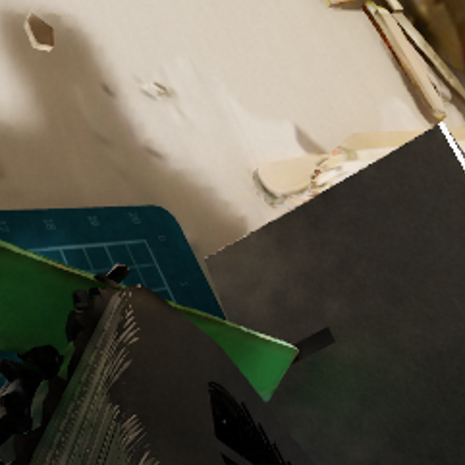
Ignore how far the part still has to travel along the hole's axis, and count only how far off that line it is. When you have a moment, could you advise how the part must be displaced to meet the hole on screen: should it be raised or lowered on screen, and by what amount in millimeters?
Raised, 4.4 mm
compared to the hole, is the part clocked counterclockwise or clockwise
counterclockwise
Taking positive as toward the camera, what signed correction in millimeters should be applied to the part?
+1.4 mm
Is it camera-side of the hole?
No.
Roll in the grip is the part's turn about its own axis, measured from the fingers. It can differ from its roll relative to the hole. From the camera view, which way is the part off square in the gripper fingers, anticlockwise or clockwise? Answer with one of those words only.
anticlockwise
